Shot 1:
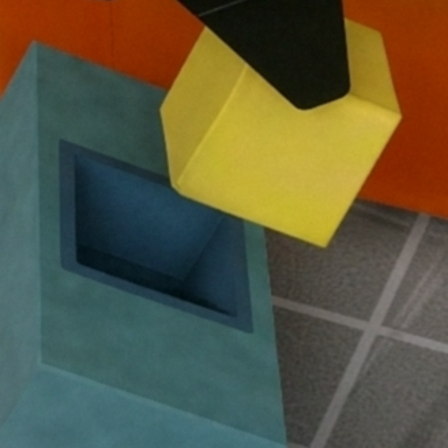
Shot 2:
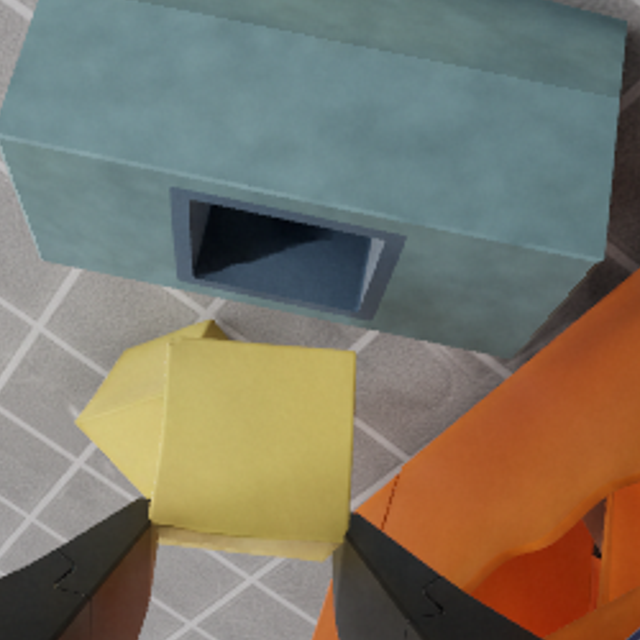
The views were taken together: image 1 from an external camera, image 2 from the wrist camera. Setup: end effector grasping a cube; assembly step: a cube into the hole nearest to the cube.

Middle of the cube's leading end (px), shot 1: (240, 179)
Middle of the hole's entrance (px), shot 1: (154, 235)
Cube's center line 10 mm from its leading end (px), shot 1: (262, 138)
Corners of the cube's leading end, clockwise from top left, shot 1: (157, 109), (305, 166), (326, 251), (171, 193)
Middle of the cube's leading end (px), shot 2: (256, 370)
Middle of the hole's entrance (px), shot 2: (280, 260)
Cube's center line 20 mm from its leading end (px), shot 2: (250, 469)
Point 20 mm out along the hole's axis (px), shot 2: (259, 354)
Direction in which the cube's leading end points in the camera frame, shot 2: [0.06, -0.94, 0.35]
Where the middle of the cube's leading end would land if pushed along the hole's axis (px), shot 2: (276, 279)
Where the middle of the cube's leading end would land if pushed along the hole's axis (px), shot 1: (196, 250)

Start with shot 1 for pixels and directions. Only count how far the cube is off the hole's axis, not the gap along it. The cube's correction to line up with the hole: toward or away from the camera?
Toward

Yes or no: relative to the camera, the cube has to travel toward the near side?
Yes

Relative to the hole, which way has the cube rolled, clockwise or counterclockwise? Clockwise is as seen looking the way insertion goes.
Clockwise

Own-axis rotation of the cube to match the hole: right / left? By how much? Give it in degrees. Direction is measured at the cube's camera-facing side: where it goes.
Right, 2°

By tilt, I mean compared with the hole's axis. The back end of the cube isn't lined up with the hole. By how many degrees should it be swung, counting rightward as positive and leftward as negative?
+3°

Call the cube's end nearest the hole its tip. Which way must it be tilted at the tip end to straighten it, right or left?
left

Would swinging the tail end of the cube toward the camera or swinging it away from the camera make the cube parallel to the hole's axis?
Toward

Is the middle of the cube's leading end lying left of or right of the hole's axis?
Right

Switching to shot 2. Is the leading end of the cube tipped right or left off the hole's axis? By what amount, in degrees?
Left, 8°

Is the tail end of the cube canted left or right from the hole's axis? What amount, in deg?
Right, 8°
